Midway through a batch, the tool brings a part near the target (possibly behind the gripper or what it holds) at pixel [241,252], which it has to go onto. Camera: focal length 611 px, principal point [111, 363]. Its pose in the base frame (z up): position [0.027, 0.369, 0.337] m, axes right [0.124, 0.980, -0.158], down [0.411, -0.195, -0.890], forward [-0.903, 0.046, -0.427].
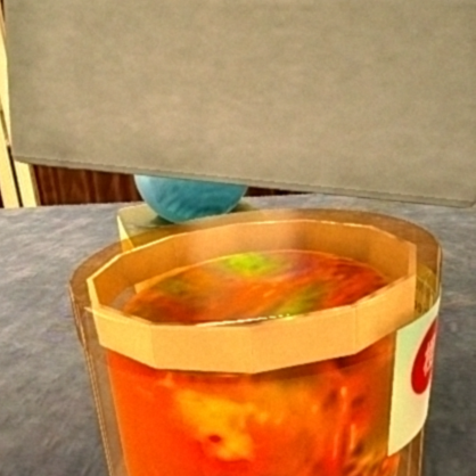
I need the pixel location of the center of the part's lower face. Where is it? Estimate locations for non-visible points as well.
[245, 147]

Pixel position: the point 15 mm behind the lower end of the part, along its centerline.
[257, 65]

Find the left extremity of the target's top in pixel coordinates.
[71, 269]

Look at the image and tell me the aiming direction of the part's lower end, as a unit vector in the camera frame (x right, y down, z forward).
[-0.03, 0.87, 0.49]

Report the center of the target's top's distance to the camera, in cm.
15.2 cm

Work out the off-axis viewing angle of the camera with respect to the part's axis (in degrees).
81

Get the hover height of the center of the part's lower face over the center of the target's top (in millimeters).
25.6

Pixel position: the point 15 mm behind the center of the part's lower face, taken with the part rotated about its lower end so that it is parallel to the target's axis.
[240, 66]

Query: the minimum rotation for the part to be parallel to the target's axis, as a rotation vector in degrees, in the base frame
[10, -5, 0]

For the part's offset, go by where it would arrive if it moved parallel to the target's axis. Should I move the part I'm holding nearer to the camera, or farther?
I should move it farther.

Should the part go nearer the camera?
No

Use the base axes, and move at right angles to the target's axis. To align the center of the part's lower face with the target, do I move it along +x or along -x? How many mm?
13.3 mm -x

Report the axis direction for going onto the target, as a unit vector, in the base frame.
[0.00, 0.00, -1.00]

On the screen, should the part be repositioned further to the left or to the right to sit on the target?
It should be repositioned further to the left.

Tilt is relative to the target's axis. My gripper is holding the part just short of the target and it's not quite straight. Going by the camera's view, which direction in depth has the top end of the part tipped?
Toward the camera

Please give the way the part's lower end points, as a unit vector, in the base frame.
[-0.09, -0.18, -0.98]

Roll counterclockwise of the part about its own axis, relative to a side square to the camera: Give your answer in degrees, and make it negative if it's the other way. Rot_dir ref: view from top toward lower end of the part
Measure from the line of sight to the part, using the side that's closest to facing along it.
-5

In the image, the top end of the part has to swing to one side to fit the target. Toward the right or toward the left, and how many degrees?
Toward the left, 11°

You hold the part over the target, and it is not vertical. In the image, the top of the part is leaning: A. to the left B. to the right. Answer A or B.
B
